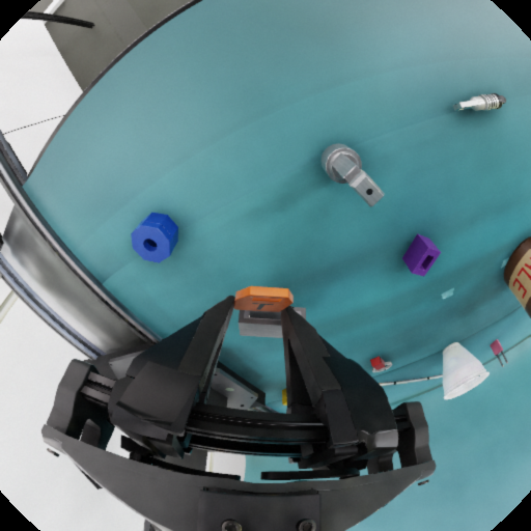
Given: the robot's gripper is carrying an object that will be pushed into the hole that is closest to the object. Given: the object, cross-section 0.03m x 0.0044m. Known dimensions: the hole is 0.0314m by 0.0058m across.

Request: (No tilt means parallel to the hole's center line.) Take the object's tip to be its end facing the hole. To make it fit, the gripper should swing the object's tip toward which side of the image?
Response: Right
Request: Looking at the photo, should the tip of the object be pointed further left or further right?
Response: It should be pointed further right.
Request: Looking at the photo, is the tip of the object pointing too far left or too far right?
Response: It's pointing too far left.
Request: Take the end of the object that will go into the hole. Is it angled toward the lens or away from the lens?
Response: Away from the lens
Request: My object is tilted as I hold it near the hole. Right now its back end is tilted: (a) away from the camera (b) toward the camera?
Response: b
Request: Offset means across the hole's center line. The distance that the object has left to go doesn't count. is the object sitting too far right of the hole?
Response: no
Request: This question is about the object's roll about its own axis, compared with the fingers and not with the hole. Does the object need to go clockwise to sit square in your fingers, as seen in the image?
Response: Yes
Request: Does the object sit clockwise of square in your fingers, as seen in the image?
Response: No
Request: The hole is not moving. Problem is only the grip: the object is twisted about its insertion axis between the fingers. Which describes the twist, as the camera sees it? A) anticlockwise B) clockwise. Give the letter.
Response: A
